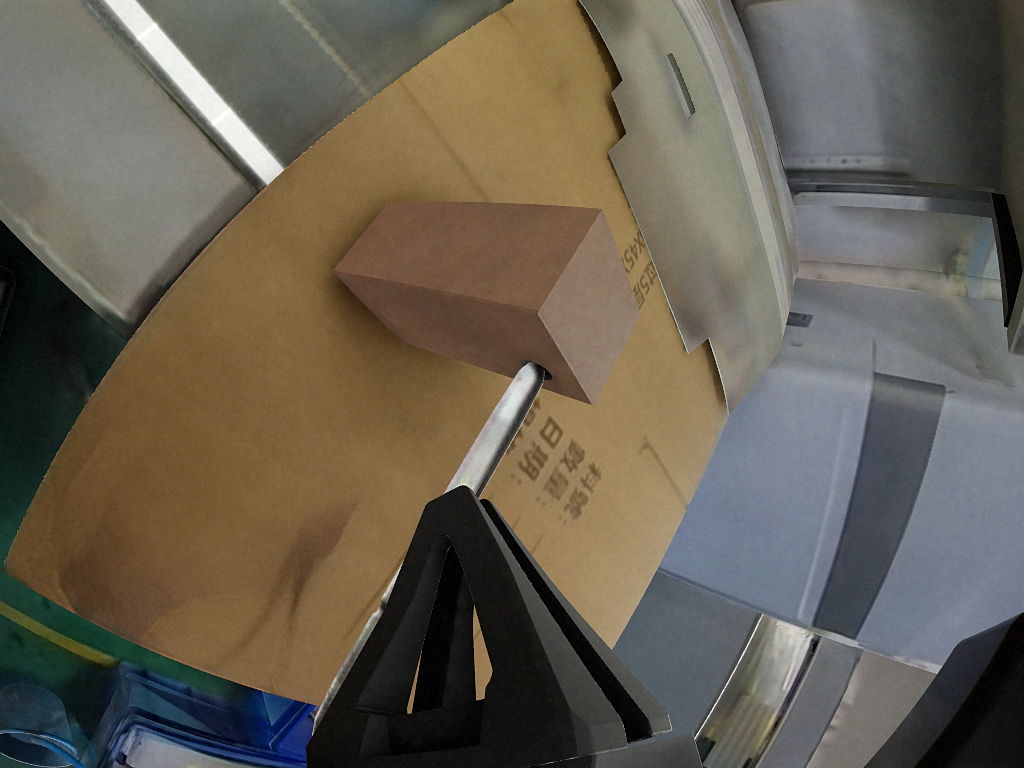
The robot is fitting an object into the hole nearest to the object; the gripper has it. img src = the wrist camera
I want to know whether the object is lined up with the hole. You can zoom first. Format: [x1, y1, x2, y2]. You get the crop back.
[480, 330, 610, 460]
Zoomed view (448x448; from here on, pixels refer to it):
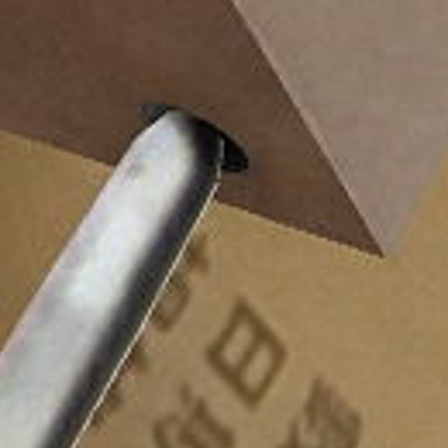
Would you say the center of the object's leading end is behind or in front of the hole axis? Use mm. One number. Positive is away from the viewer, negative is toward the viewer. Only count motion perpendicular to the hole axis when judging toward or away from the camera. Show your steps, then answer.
Leading end at (197, 126), hole at (197, 138)
Gap along the axis ≈ 1.5 mm
Pushed straight in, it lands at (205, 112)
Its miss has a component of 27.2 px toward the viewer
Scale that way ≈ 3.66 px/mm
Offset = 27.2 / 3.66 = 7.4 mm
=> -7.4
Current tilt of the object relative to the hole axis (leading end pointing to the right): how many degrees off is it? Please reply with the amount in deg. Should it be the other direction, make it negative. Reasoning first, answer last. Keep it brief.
Leading end at (197, 126)
20 mm back along its center line: (86, 315)
If it were straight, that would be at (85, 316)
The difference has a component of 1.1 px to the right
At about 11.7 px/mm, that's 1.1 / 11.7 = 0.1 mm
Its tail end leans asin(0.1 / 20) = 0° that way
=> 0
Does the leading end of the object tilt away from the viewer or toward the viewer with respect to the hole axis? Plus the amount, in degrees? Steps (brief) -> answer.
If it were straight, the object would be seen about 71° from end-on
It's seen about 69° from end-on
Its tail end leans 71 - 69 = 2° toward the viewer, so its leading end points away from the viewer
=> 2 degrees away
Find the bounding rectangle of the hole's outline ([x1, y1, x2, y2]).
[146, 105, 248, 171]
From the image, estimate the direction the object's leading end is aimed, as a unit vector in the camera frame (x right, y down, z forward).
[0.49, -0.82, 0.30]
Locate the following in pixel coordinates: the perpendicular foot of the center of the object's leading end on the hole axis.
(189, 152)
